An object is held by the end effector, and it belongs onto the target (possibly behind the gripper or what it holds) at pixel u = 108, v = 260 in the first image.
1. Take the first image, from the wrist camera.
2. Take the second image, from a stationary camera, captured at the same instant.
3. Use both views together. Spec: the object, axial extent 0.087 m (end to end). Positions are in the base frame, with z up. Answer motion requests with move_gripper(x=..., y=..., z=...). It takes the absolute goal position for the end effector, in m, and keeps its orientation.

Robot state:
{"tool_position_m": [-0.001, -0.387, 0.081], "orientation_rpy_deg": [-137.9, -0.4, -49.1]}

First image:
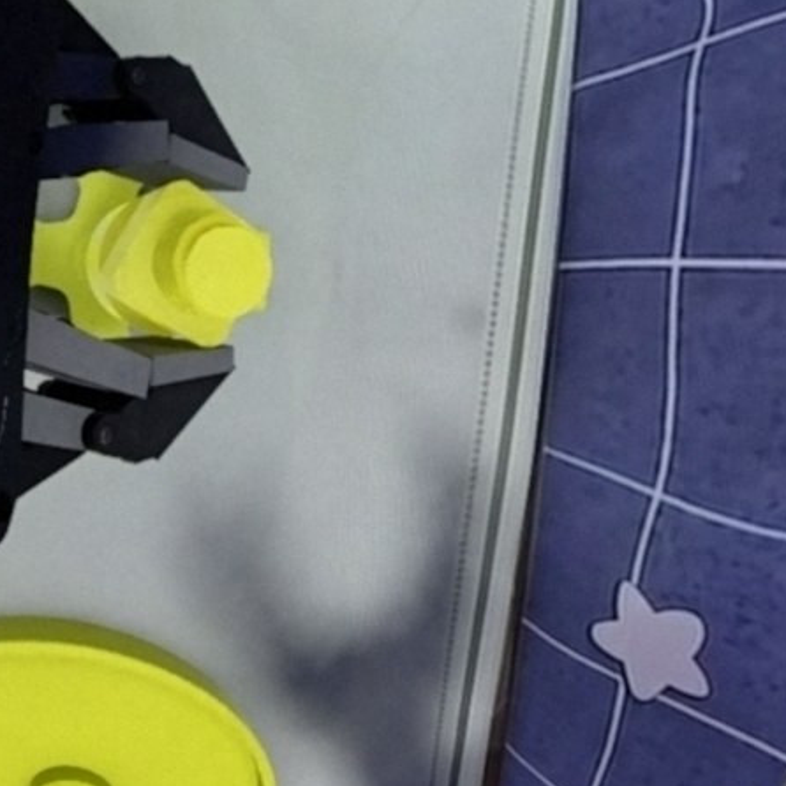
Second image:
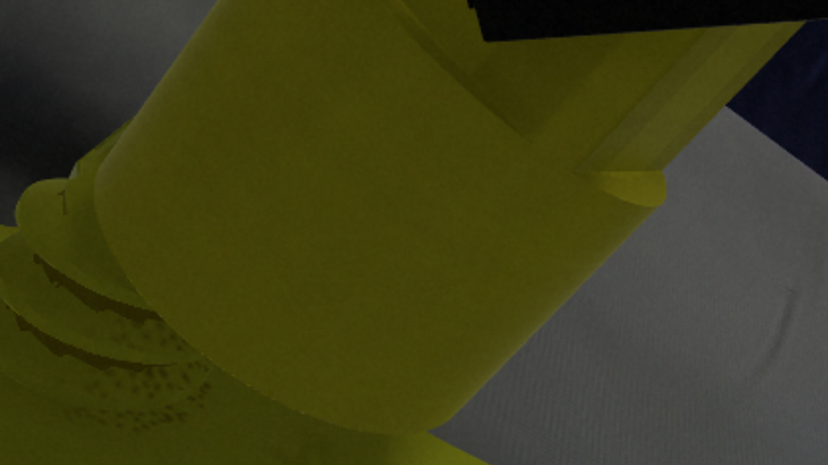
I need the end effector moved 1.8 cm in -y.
move_gripper(x=-0.001, y=-0.405, z=0.081)
